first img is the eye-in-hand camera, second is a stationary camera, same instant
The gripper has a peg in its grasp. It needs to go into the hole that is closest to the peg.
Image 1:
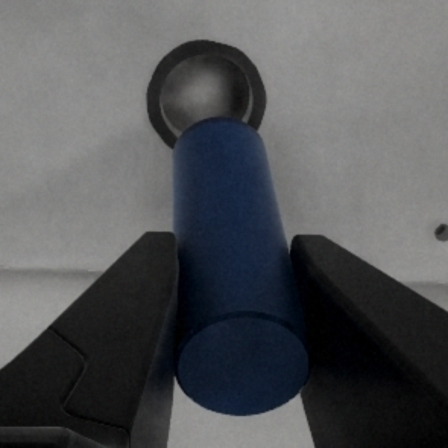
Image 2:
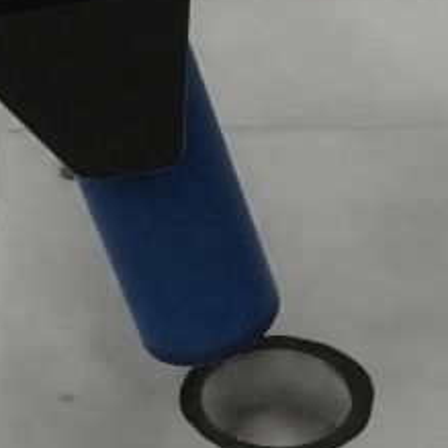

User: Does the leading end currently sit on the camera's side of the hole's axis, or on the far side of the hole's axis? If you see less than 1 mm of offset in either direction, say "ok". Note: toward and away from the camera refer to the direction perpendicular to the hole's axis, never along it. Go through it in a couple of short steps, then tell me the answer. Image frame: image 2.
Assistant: Leading end at (210, 319), hole at (276, 396)
Gap along the axis ≈ 13.0 mm
Pushed straight in, it lands at (209, 409)
Its miss has a component of 14.2 px towards the camera
Scale that way ≈ 5.76 px/mm
Offset = 14.2 / 5.76 = 2.5 mm
Answer: Camera's side
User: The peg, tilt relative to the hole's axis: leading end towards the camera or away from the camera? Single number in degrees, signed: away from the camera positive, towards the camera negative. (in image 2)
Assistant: 2
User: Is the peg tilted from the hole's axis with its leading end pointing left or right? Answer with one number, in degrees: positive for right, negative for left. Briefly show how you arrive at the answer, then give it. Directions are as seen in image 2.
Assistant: Leading end at (210, 319)
20 mm back along its center line: (159, 179)
If it were straight, that would be at (213, 170)
The difference has a component of 53.8 px left
At about 9.48 px/mm, that's 53.8 / 9.48 = 5.7 mm
Its tail end leans asin(5.7 / 20) = 17° that way, so its leading end points right
Answer: 17
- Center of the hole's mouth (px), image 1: (206, 101)
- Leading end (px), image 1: (219, 157)
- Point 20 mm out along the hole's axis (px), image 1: (210, 119)
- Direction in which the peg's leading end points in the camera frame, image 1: [0.01, -0.47, 0.89]
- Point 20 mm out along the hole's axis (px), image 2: (281, 256)
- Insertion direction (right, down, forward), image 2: [-0.02, 0.82, 0.56]
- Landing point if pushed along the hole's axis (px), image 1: (215, 142)
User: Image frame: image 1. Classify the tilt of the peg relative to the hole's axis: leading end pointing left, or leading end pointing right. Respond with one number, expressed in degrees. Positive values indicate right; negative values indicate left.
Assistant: -1
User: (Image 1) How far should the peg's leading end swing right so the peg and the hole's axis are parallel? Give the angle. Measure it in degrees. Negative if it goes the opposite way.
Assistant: 1
